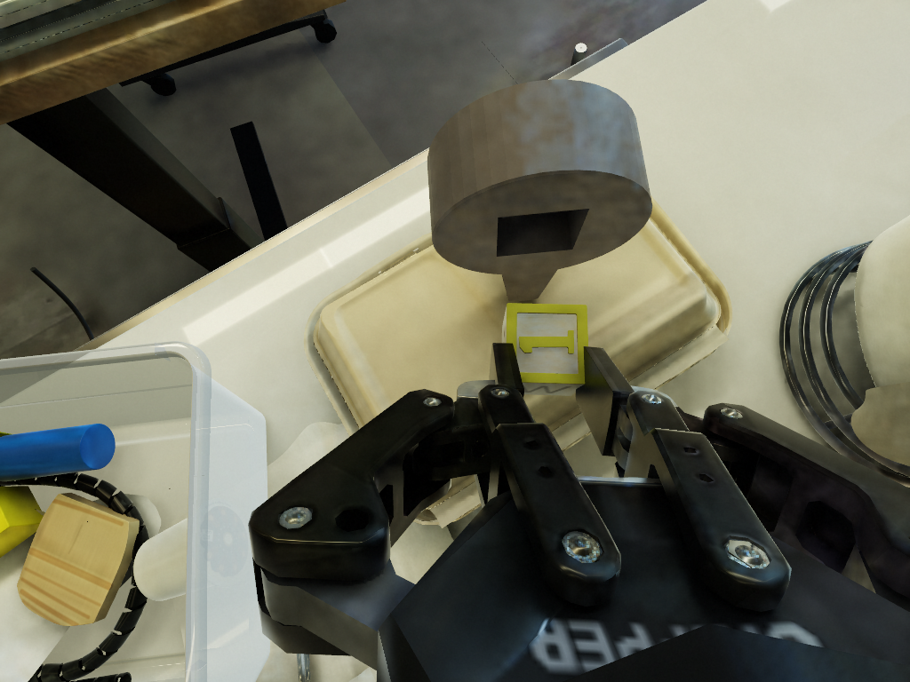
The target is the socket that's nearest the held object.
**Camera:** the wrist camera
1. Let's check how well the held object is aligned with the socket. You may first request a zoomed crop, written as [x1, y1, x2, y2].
[400, 200, 710, 510]
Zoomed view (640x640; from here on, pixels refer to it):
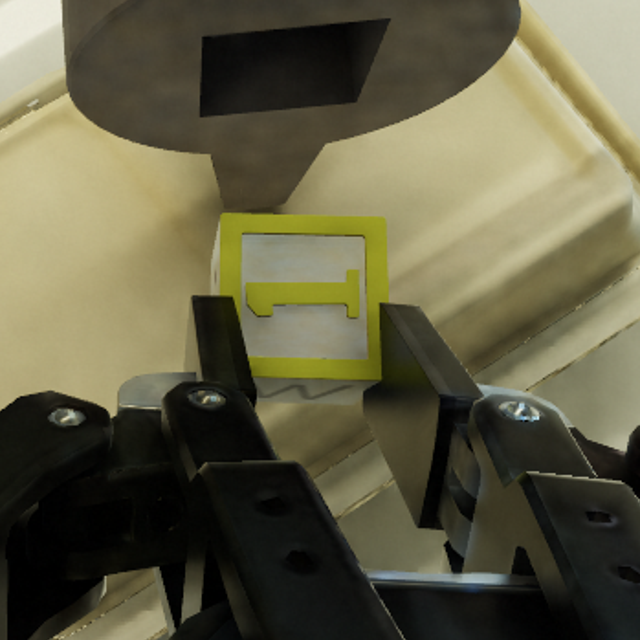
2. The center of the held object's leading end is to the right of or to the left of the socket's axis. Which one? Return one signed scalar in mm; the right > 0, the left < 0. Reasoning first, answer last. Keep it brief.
Leading end at [290, 240], socket at [286, 72]
Gap along the axis ≈ 28.5 mm
Pushed straight in, it lands at [274, 103]
Its miss has a component of 15.0 px to the left
Scale that way ≈ 5.33 px/mm
Offset = 15.0 / 5.33 = 2.8 mm
Answer: -2.8
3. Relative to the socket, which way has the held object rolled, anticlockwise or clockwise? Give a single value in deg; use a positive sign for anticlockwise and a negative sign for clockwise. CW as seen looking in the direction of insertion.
-2
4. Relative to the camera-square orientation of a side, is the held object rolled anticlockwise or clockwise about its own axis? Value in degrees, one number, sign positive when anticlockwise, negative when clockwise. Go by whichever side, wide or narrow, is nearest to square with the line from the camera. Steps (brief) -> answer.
Across its leading end, its midline runs from [215, 239] to [367, 242]
Square to the camera, that would run from [215, 242] to [368, 239]
So it's rolled about 8° clockwise
Answer: -8
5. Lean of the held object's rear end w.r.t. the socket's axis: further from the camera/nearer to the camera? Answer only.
nearer
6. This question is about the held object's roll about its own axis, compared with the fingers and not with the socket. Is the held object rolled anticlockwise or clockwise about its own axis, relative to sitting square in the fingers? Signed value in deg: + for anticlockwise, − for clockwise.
3
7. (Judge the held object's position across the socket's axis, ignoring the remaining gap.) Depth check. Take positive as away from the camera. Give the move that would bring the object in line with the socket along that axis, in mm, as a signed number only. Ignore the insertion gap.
-13.1
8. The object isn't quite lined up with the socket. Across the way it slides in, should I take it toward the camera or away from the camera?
toward
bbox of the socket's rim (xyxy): [199, 17, 391, 117]
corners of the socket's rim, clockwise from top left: [202, 36], [391, 17], [356, 102], [199, 117]
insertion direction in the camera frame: [-0.07, -0.97, 0.24]
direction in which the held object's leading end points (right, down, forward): [0.04, -0.97, 0.25]
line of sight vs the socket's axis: 65 deg
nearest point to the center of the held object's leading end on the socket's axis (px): [304, 219]
